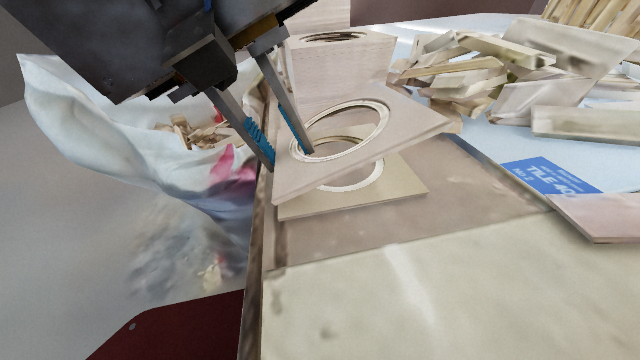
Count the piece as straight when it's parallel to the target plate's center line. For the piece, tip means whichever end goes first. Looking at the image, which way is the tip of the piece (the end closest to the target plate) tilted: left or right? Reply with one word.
right
